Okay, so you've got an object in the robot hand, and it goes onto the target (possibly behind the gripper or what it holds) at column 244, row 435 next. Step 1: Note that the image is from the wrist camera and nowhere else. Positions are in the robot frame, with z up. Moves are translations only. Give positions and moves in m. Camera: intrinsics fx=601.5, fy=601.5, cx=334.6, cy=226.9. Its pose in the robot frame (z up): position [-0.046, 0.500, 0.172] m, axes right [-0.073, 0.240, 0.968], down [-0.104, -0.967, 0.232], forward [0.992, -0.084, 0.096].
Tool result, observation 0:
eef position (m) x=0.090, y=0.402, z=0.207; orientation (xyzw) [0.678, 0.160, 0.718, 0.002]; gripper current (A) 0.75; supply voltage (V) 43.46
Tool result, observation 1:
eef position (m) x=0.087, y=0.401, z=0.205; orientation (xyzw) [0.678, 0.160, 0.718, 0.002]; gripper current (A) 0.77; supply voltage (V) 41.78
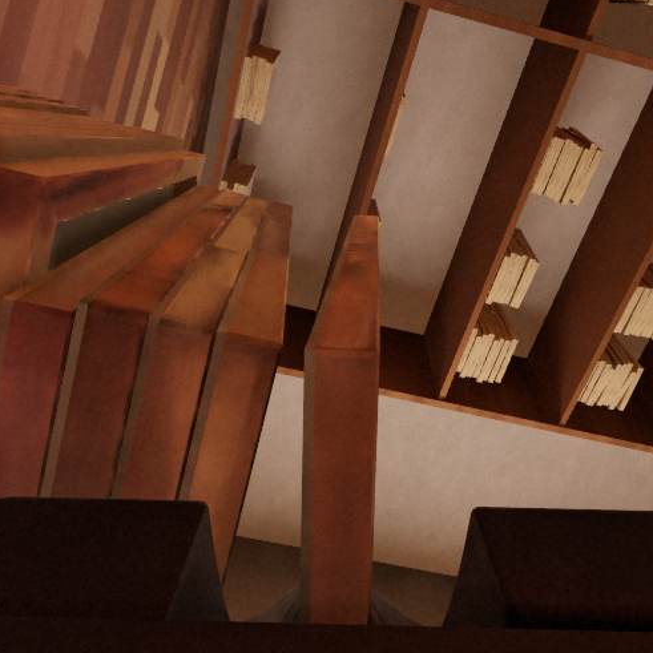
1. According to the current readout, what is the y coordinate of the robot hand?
0.401 m
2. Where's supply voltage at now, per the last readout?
41.78 V
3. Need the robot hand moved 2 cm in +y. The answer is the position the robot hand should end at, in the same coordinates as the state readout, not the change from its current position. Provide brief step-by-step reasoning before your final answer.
Now at x=0.087, y=0.401, z=0.205
Move by x=0.000, y=0.020, z=0.000
x: 0.087 + 0.000 = 0.087
y: 0.401 + 0.020 = 0.421
z: 0.205 + 0.000 = 0.205
Answer: x=0.087, y=0.421, z=0.205
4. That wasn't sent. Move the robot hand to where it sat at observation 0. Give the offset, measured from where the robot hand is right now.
x=0.003, y=0.001, z=0.002
